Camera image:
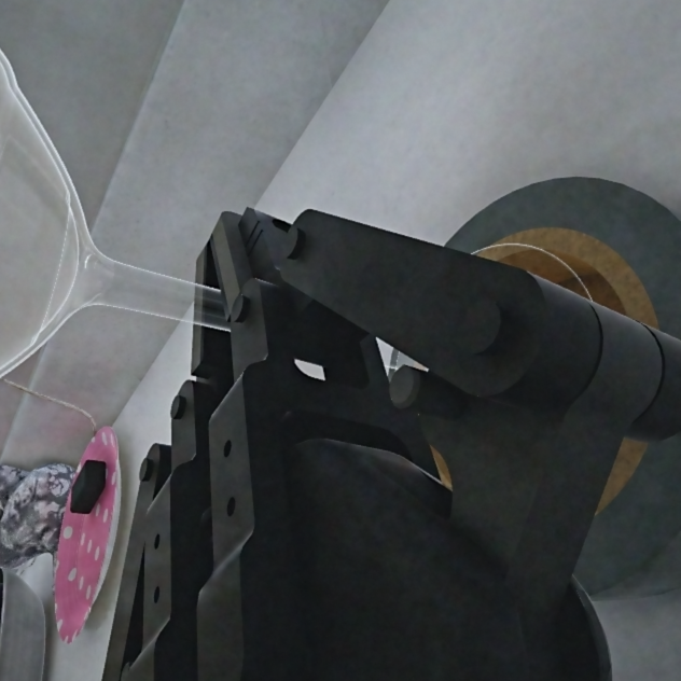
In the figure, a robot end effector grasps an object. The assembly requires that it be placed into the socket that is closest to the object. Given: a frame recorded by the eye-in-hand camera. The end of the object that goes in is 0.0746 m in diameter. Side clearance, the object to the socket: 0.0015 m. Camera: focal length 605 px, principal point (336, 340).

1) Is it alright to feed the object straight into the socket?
Yes. It's lined up and straight, so slide it straight in.
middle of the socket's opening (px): (510, 378)
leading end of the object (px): (484, 373)
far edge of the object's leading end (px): (403, 355)
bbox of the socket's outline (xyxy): [422, 249, 636, 516]
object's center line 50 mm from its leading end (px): (339, 339)
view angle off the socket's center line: 43°
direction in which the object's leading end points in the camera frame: [0.82, 0.19, 0.54]
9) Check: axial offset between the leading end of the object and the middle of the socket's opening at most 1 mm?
no
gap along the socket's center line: 10.7 mm
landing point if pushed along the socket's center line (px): (510, 379)
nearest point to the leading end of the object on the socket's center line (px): (484, 372)
